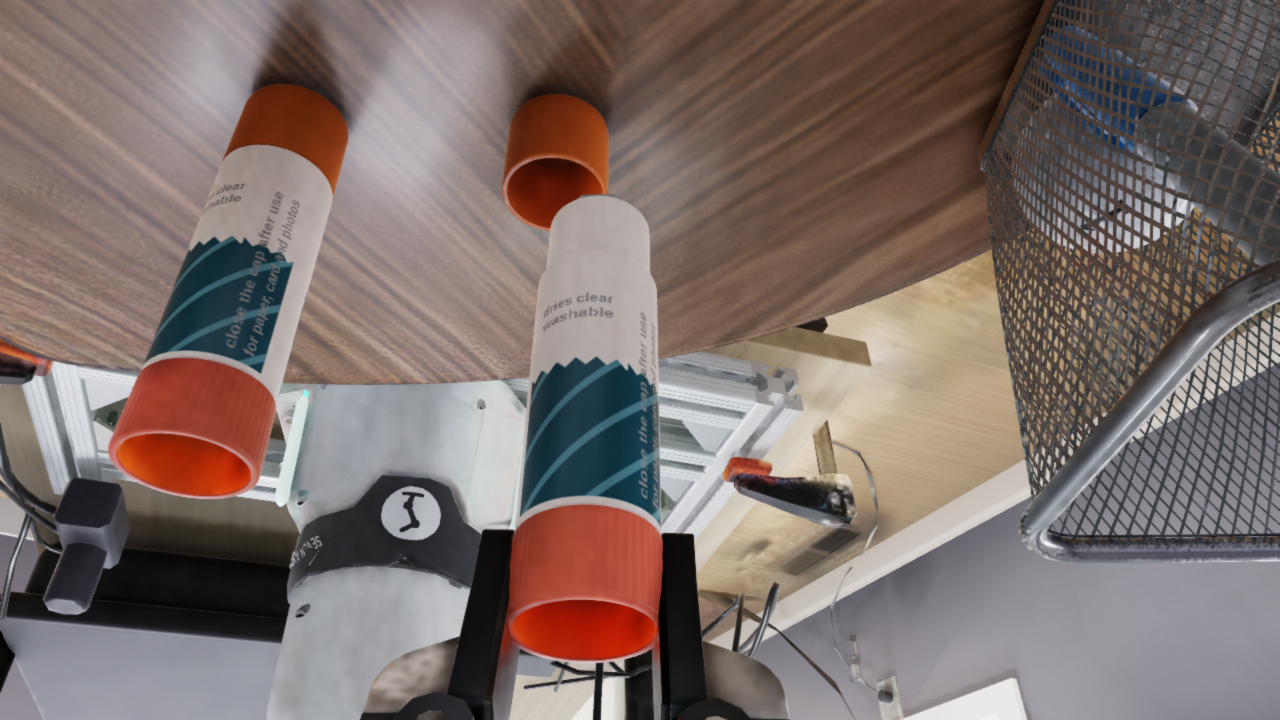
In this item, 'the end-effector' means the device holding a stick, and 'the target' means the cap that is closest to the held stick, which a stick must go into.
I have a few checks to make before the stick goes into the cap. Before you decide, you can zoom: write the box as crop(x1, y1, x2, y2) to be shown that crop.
crop(230, 30, 830, 630)
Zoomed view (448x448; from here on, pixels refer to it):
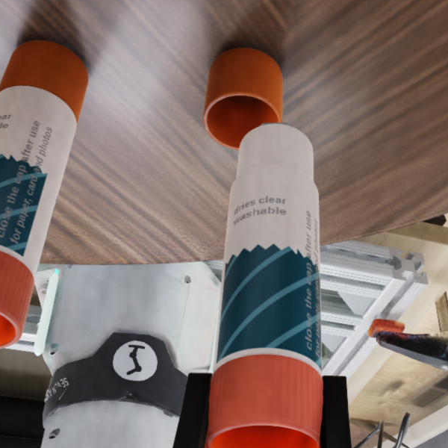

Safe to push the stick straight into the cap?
No. Tilt the stick's tail end 4 degrees away from the camera, pivoting on its leading end. Move the stick 11.2 mm left and 3.5 mm away from the camera. Then guide it straight in.
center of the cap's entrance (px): (242, 122)
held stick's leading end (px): (276, 144)
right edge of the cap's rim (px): (278, 125)
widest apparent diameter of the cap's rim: 73 px
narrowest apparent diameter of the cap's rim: 53 px
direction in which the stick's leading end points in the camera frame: [0.00, -0.77, 0.64]
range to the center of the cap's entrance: 23.1 cm
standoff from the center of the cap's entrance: 12.4 mm
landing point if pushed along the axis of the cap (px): (277, 117)
